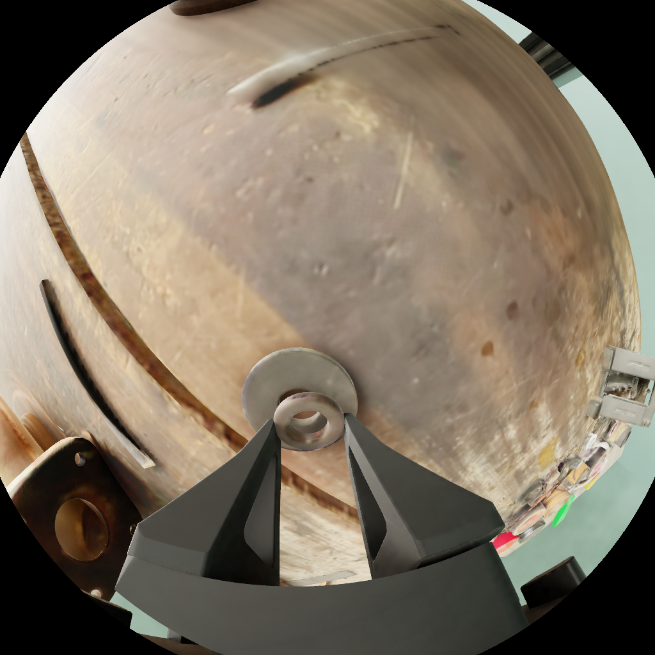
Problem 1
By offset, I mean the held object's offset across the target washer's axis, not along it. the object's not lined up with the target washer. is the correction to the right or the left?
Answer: to the left

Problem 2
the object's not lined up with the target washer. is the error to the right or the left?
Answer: to the right

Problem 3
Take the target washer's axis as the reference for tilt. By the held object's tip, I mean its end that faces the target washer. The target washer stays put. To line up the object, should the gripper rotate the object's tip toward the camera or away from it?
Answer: Rotate the tip 6.0° away from the camera.

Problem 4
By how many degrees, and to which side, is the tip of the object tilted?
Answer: 4.2° to the left
